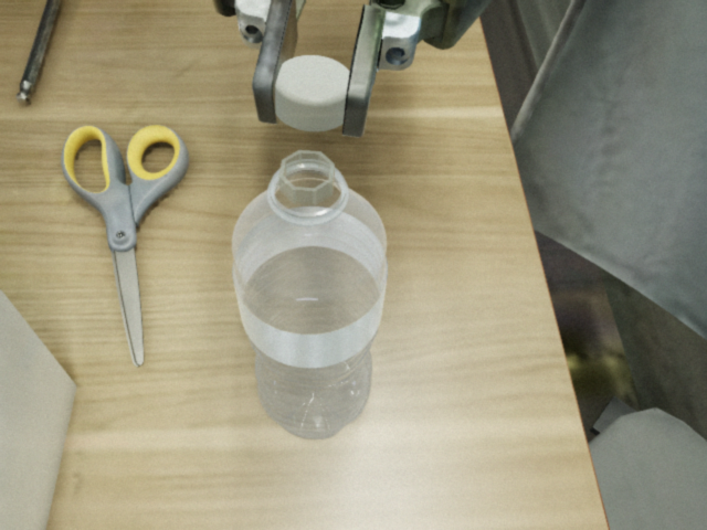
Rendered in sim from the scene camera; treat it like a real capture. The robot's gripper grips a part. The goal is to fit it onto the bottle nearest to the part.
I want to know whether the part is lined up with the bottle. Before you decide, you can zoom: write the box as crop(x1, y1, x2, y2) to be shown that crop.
crop(220, 10, 410, 200)
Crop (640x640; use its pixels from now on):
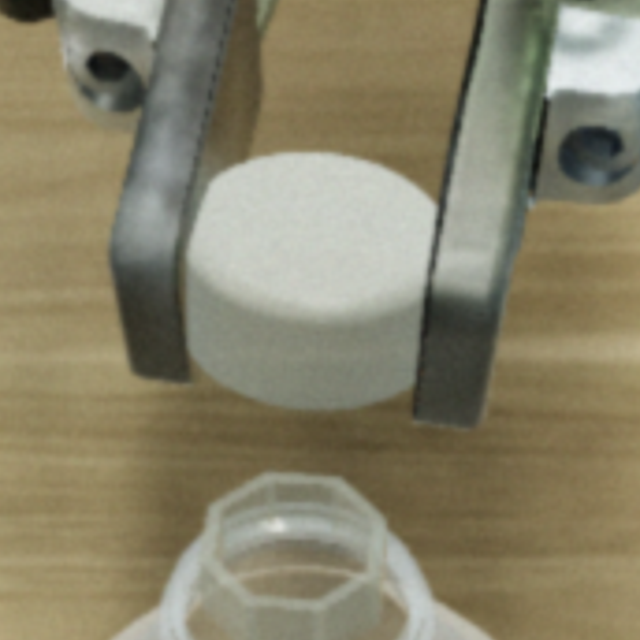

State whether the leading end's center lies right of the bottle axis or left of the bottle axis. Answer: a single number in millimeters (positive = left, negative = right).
-2.4

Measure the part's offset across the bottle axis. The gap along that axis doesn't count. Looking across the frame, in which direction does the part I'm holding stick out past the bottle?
To the right.

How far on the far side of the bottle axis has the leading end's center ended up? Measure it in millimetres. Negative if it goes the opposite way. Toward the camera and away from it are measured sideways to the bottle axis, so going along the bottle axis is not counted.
5.9

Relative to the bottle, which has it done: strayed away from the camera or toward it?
away

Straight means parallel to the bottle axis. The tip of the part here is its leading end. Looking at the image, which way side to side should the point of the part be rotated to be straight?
Right

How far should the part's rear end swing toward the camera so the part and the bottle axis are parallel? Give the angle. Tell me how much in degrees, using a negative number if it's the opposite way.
4

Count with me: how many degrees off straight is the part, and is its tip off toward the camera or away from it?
4 degrees, toward the camera.
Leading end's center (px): (312, 324)
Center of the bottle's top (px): (293, 539)
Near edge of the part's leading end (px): (315, 410)
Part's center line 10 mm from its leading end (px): (316, 237)
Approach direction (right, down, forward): [-0.04, 0.56, 0.83]
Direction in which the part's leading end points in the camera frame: [-0.09, 0.62, 0.78]
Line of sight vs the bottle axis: 43°

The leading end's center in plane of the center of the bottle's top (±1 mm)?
No
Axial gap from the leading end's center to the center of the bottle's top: 23.8 mm
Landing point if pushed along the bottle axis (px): (315, 497)
